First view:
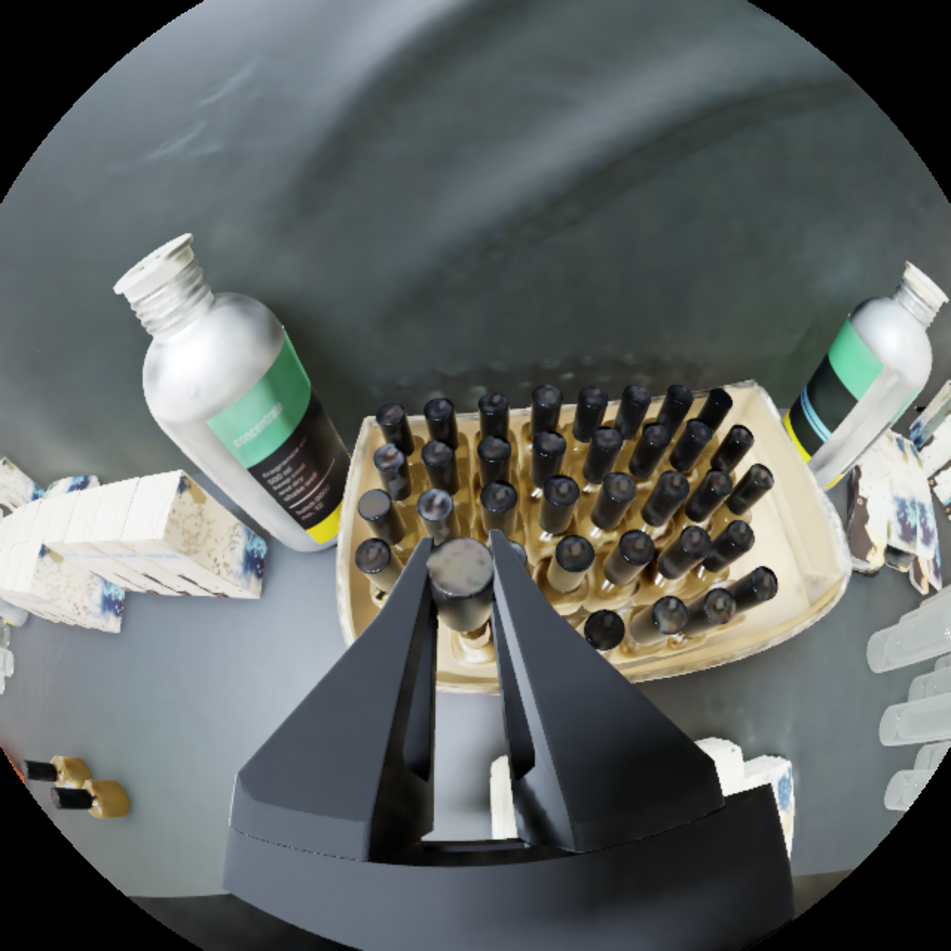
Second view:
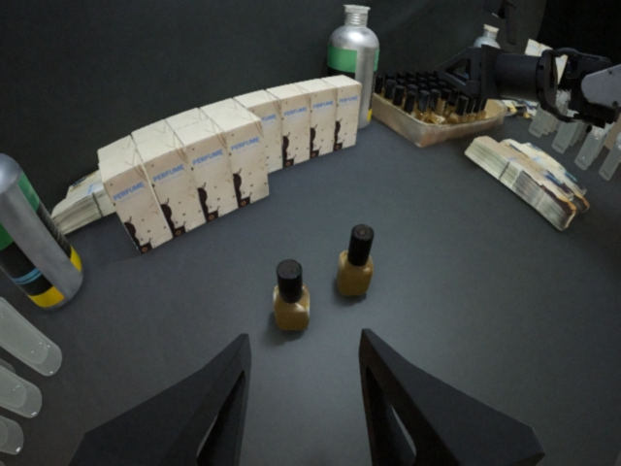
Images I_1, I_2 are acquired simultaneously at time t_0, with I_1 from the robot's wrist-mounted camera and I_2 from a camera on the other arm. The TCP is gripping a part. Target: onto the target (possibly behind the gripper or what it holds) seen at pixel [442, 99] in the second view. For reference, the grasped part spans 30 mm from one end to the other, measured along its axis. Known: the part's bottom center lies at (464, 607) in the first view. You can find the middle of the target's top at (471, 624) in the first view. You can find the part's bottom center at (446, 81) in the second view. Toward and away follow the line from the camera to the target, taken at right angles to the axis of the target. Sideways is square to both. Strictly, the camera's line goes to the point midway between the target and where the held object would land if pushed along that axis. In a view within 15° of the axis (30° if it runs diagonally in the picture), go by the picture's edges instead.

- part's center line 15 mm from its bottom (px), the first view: (462, 588)
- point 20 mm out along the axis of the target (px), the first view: (466, 613)
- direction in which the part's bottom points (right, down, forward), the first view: [0.00, 0.62, 0.78]
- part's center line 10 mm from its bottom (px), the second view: (447, 75)
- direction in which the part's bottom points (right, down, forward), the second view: [-0.03, 0.76, 0.65]
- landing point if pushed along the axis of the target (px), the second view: (442, 99)
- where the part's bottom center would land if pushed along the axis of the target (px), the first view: (471, 624)
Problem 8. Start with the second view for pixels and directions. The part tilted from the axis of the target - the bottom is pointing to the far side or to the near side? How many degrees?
7° to the near side
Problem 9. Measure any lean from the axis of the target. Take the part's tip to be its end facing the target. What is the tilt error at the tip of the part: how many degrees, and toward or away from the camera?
7° toward the camera
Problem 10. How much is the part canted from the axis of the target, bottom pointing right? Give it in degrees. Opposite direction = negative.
+2
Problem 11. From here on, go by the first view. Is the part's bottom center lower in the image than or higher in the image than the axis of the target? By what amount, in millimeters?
0.1 mm higher
